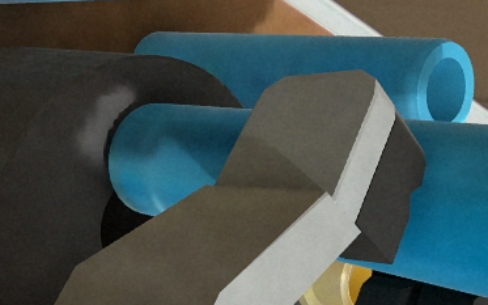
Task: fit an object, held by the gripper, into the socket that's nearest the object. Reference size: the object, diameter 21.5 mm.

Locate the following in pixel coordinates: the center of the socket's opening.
[148, 223]
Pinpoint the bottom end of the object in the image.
[153, 158]
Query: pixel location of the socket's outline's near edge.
[103, 211]
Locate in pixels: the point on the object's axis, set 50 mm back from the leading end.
[363, 190]
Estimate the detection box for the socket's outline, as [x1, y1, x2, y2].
[100, 168, 192, 278]
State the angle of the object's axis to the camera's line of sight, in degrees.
38.3°
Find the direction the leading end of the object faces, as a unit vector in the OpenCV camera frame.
[-0.65, -0.08, 0.75]
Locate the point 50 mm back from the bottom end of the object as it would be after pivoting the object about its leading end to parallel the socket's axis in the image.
[353, 207]
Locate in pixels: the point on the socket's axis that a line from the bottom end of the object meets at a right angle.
[156, 226]
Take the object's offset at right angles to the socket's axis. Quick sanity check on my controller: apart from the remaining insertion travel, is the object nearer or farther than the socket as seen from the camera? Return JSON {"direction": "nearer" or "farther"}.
{"direction": "nearer"}
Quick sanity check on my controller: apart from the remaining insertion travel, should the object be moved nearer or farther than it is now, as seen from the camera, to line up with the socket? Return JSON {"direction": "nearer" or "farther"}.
{"direction": "farther"}
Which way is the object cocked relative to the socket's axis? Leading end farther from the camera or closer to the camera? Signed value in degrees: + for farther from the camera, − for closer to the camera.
-1.5
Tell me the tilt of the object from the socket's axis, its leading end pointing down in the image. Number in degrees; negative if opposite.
3.2
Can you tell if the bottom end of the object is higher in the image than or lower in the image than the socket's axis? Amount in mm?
higher, 13 mm
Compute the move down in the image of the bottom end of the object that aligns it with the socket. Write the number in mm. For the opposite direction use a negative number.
13
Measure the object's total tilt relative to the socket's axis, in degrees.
3.5°
